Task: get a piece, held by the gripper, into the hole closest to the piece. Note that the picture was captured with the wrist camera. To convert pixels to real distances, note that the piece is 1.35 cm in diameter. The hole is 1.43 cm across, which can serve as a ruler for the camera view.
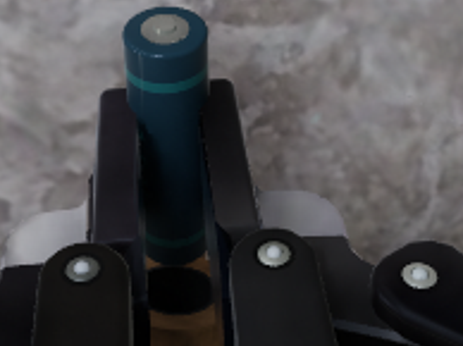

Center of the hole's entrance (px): [175, 289]
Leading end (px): [175, 240]
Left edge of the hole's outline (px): [136, 286]
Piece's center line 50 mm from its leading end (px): [164, 25]
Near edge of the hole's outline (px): [172, 312]
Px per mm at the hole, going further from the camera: 3.2
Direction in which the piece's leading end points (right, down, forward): [-0.02, 0.81, 0.58]
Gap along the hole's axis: 7.9 mm
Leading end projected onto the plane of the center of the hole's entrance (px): [172, 276]
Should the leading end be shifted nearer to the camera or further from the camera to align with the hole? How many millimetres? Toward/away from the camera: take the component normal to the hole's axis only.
Nearer, 4.0 mm
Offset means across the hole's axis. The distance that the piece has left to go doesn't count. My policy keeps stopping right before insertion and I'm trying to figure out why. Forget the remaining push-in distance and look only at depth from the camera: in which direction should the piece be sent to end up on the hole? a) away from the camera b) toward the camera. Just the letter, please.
b
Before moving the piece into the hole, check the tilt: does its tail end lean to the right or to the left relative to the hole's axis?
Left
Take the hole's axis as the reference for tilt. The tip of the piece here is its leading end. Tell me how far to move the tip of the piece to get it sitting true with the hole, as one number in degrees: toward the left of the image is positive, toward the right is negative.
6°
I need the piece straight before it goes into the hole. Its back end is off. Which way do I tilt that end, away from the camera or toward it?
Away from the camera.
